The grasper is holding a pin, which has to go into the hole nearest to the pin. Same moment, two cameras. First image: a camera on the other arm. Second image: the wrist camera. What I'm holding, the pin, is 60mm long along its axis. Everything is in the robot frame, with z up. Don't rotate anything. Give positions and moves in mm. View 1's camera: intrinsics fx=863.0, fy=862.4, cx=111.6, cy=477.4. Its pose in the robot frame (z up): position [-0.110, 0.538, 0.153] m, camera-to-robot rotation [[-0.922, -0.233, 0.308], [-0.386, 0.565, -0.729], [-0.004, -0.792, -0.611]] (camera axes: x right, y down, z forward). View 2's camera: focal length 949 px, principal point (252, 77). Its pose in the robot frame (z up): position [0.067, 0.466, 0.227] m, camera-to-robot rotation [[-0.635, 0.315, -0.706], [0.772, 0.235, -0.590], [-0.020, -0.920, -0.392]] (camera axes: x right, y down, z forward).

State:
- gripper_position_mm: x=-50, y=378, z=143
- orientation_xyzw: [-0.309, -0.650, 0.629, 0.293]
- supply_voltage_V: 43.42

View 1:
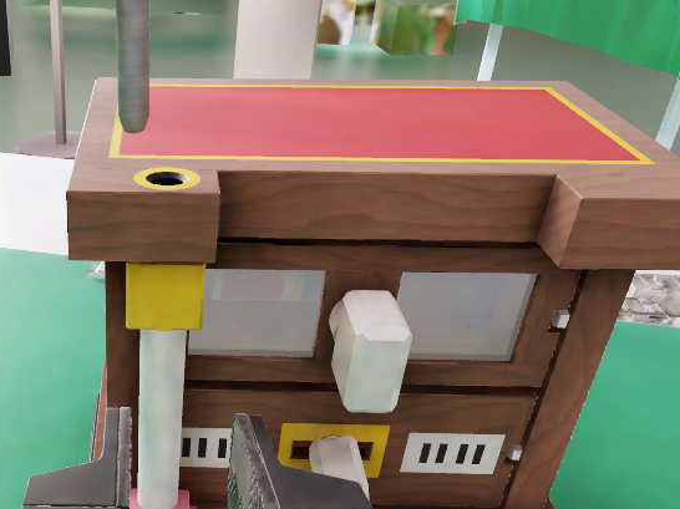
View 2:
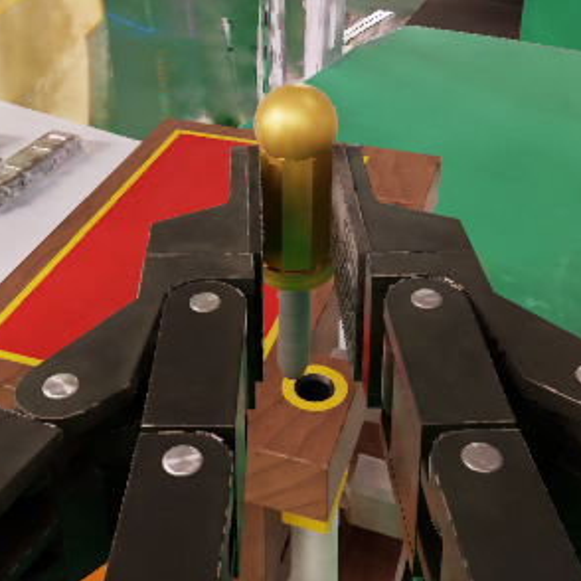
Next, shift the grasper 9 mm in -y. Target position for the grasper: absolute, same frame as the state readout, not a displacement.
x=-50, y=369, z=143
